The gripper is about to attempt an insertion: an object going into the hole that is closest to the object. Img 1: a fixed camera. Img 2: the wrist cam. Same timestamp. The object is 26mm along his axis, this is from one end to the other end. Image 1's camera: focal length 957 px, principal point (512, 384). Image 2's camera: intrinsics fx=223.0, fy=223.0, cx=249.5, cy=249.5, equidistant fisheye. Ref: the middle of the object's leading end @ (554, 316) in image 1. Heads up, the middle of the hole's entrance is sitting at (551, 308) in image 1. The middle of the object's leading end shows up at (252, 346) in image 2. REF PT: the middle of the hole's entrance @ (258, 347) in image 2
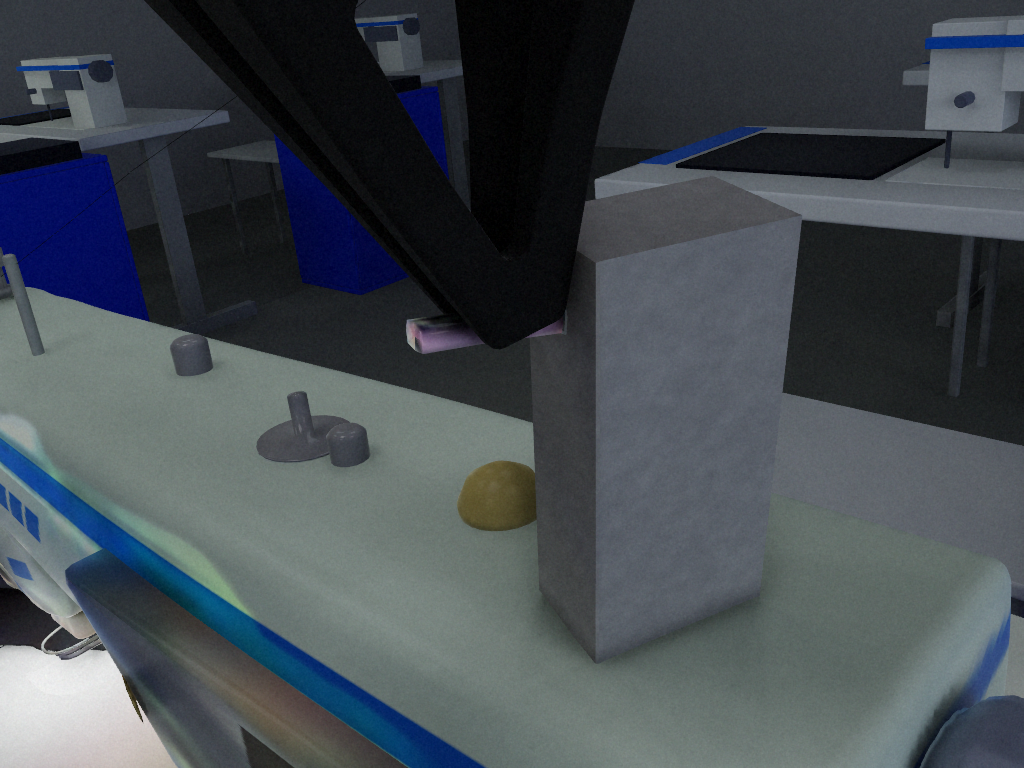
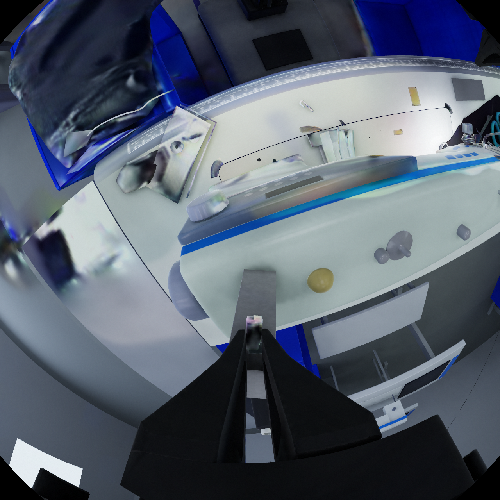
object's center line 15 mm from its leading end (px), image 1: (475, 328)
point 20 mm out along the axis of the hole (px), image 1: (446, 333)
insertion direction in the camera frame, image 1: [0.90, -0.24, 0.35]
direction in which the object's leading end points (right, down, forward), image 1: [0.90, -0.16, 0.40]
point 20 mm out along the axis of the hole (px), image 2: (261, 325)
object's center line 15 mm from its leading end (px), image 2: (253, 332)
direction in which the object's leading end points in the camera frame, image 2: [-0.03, 0.80, 0.60]
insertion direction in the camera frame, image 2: [-0.04, 0.86, 0.51]
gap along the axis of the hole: 0.9 mm
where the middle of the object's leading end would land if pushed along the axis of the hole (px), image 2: (252, 347)
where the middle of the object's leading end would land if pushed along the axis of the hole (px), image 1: (559, 315)
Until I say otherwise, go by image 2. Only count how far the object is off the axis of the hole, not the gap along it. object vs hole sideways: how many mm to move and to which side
3.3 mm, right
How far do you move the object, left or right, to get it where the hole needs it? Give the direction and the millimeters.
3.3 mm right
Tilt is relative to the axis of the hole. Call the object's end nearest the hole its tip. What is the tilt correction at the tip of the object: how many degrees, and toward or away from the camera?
6° toward the camera
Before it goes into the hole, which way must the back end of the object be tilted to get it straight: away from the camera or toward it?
The back end must be tilted 6° away from the camera.
